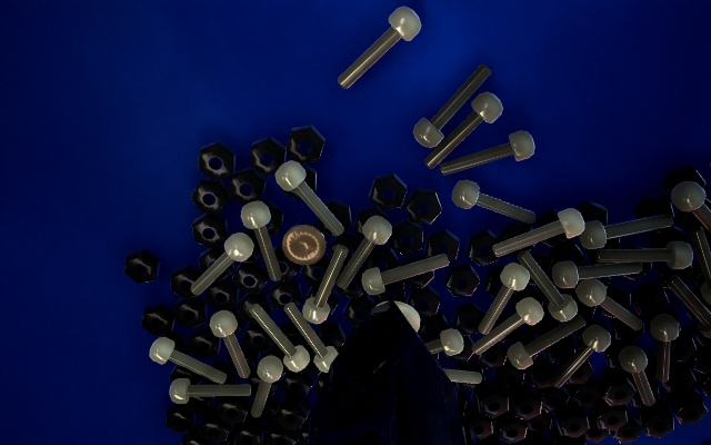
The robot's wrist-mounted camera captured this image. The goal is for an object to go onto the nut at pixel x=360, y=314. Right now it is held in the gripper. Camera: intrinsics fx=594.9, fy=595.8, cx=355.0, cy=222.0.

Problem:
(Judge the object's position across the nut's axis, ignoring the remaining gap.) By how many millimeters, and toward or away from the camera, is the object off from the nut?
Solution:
1.4 mm toward the camera.
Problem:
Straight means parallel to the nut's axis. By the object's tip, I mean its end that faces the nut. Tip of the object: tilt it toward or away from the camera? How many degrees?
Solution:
Away, 14°
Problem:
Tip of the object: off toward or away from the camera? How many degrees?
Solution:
Toward, 14°
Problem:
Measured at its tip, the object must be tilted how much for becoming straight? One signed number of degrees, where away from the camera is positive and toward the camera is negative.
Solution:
+14°
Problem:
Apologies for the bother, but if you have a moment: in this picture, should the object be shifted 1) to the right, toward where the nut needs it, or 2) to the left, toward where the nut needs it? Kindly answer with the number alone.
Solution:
2
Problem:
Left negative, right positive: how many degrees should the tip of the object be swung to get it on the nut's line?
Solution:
-11°
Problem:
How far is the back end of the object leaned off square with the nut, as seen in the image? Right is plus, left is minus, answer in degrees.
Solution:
-11°
